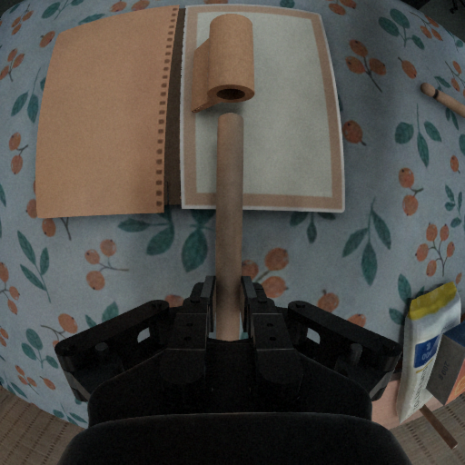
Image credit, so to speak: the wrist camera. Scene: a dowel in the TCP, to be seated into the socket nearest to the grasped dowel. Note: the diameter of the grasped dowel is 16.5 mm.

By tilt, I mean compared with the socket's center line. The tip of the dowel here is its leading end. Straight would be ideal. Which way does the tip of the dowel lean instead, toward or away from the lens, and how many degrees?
Away from the lens, 1.6°
